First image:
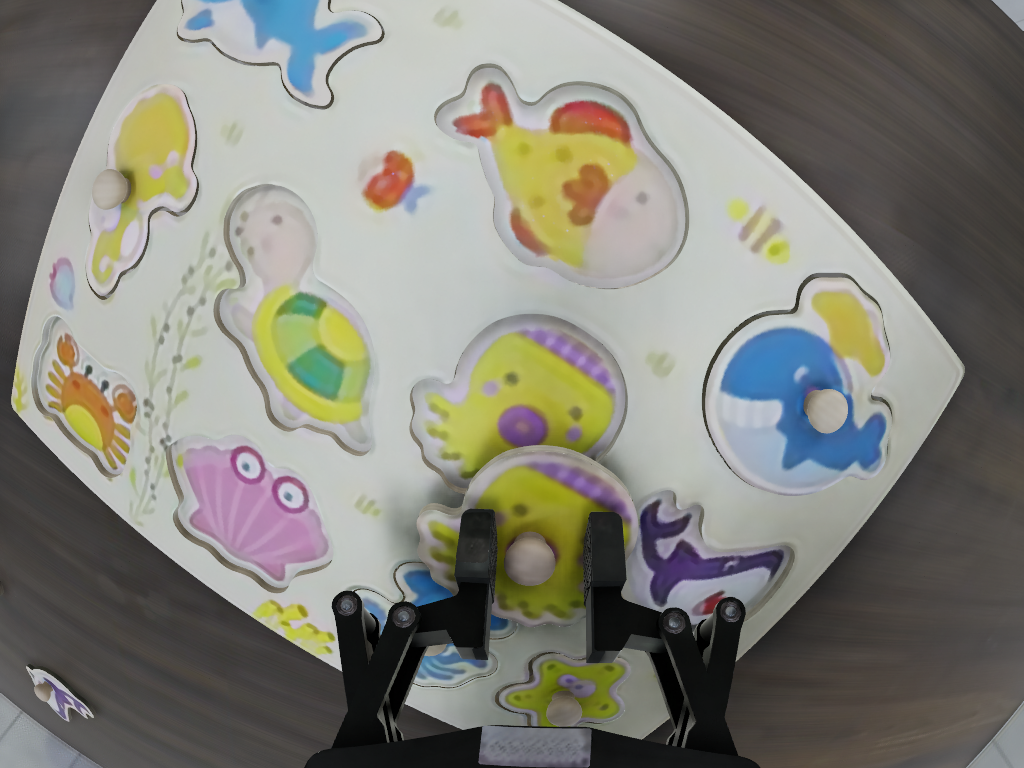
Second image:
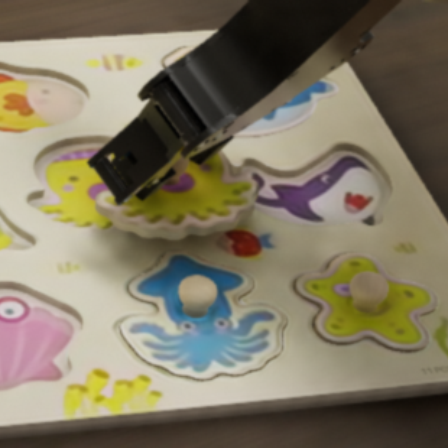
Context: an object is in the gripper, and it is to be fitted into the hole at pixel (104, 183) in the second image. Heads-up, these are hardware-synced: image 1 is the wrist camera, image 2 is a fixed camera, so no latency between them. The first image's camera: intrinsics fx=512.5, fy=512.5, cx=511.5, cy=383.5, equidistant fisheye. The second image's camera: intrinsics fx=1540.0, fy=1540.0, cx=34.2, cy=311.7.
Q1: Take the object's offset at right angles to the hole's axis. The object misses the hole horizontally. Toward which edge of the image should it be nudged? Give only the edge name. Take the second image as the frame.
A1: left
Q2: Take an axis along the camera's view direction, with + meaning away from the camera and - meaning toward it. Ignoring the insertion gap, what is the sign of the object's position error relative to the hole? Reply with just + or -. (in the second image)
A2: -
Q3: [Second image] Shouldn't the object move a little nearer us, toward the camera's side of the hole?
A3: No
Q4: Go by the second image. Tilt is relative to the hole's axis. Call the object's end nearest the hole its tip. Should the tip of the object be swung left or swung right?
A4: It should be swung right.
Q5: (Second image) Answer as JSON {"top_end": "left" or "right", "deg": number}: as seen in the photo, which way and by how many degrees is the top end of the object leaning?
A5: {"top_end": "right", "deg": 2}
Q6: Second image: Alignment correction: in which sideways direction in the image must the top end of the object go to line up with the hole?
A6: Left
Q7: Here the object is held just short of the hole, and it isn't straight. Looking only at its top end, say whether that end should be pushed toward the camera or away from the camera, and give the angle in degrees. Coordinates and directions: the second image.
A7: Away from the camera, 3°
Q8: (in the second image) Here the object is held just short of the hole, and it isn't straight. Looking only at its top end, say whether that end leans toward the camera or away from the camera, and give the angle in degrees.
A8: Toward the camera, 3°
